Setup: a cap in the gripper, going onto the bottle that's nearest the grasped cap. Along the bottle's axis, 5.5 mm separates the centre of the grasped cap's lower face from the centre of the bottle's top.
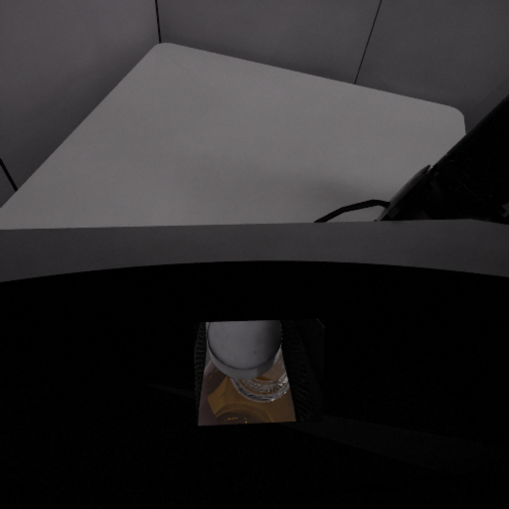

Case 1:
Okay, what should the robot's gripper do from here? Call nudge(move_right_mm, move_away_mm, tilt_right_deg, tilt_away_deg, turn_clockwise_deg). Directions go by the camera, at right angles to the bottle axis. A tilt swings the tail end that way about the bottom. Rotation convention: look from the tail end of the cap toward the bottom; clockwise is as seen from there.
nudge(9.5, -0.9, 4, 2, 0)
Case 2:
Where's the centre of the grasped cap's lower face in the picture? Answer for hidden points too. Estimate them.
(244, 343)
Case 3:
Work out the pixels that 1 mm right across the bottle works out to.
2.3
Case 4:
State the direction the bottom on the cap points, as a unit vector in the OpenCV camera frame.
[-0.02, 0.57, 0.82]
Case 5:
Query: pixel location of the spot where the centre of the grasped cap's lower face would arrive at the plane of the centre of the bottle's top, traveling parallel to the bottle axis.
(243, 348)
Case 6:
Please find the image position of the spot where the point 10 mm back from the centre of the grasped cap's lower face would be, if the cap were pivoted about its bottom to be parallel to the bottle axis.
(246, 333)
